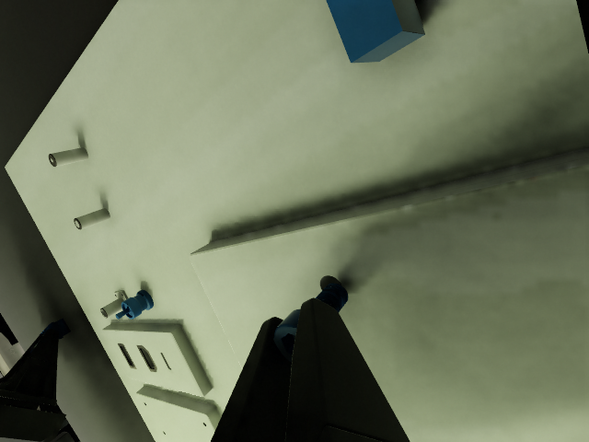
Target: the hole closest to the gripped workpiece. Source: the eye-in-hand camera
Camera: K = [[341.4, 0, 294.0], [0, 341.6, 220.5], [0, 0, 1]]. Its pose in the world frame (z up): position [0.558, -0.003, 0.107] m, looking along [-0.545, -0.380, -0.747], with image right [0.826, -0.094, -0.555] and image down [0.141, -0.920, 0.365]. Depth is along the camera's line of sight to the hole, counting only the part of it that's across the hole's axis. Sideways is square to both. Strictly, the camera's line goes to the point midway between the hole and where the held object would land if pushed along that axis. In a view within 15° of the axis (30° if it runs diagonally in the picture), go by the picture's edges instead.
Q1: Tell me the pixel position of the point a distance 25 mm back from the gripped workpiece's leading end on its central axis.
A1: (299, 338)
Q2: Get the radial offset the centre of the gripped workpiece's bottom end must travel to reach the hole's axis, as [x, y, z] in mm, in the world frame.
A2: [-4.0, -0.9, 0.0]
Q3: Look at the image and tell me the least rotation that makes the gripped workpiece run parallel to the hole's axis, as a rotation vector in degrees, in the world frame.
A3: [3, -4, 0]
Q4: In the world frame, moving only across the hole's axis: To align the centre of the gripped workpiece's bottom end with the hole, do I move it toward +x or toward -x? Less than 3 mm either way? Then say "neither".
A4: -x
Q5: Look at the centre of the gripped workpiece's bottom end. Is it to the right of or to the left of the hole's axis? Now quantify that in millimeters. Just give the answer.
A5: right, 2.7 mm
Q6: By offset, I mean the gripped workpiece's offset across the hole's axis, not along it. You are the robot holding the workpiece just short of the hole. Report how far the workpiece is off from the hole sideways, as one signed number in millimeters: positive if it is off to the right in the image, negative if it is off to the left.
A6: +2.7 mm
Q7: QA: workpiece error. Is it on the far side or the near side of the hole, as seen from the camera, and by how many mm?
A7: Near side, 3.1 mm
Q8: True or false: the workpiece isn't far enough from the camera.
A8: True
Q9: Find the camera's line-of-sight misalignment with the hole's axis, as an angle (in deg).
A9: 44°
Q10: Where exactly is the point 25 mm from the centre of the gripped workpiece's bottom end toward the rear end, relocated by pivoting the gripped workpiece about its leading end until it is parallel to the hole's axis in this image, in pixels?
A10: (295, 340)
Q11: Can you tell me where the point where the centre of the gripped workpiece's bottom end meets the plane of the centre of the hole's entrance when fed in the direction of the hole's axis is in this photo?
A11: (341, 288)
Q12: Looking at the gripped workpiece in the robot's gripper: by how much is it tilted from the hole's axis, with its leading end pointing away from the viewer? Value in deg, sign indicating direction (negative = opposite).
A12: 5
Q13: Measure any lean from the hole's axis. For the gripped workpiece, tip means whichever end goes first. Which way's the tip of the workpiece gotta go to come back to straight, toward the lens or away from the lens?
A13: Toward
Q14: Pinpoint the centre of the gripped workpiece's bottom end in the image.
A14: (336, 293)
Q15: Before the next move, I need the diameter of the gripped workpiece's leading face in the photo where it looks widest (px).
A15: 26 px
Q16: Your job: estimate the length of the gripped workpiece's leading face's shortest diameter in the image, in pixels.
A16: 19 px
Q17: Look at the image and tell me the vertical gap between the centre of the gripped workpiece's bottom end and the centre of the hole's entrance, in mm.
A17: 3.5 mm
